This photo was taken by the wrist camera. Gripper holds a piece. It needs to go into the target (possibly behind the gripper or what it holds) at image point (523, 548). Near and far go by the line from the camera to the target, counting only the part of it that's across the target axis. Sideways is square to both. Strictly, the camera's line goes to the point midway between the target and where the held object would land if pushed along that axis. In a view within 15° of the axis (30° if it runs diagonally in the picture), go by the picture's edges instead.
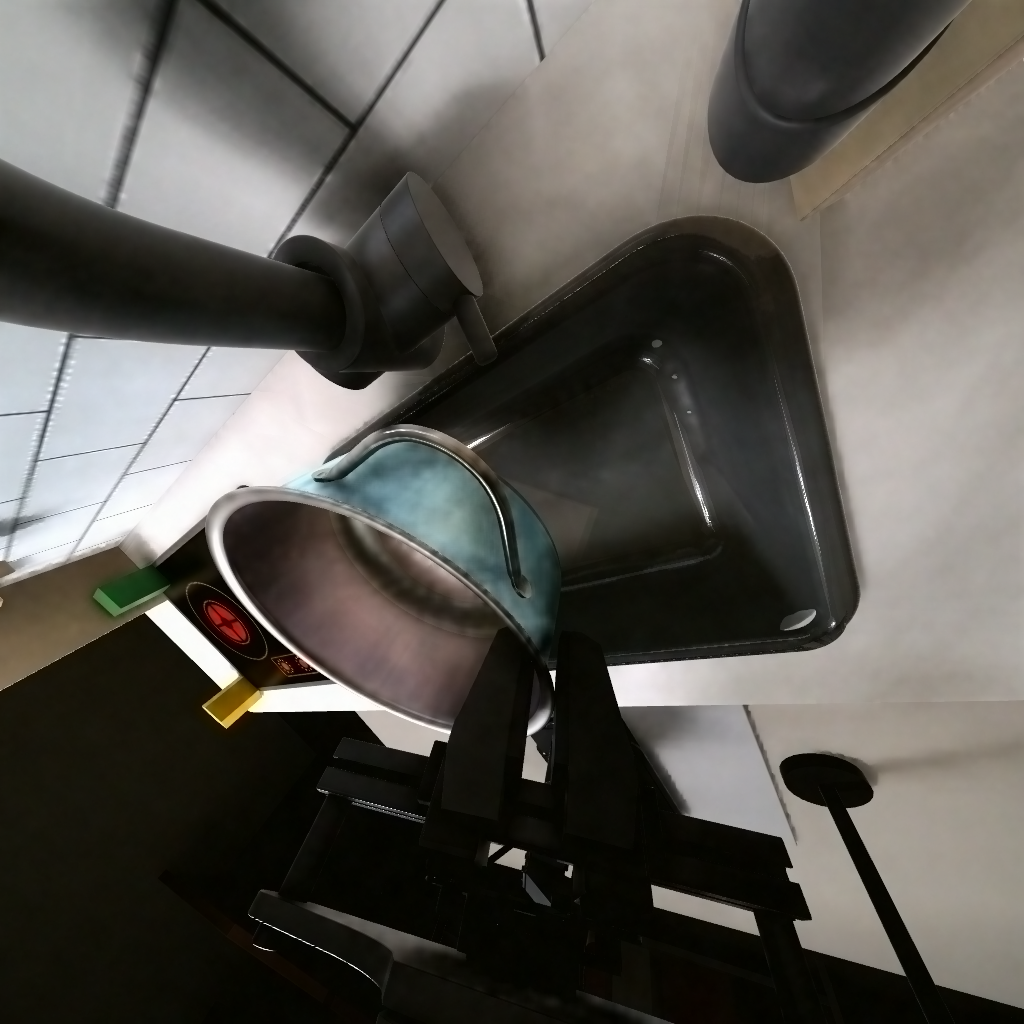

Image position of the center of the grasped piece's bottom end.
(447, 545)

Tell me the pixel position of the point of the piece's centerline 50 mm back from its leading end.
(378, 640)

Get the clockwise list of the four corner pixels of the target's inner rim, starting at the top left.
(307, 483), (736, 189), (843, 643), (447, 676)

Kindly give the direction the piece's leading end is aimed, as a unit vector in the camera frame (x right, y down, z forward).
[0.30, -0.56, 0.77]

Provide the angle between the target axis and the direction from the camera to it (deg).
36°

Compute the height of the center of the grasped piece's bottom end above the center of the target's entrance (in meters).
0.0223 m

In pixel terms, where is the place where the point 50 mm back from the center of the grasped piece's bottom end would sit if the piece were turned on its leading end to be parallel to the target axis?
(372, 624)

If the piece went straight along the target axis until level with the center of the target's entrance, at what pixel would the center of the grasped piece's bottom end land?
(467, 523)

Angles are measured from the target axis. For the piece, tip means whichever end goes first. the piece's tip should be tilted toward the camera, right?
no

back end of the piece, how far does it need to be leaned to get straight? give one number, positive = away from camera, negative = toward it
-8°

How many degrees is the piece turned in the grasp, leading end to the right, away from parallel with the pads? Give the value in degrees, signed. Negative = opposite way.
7
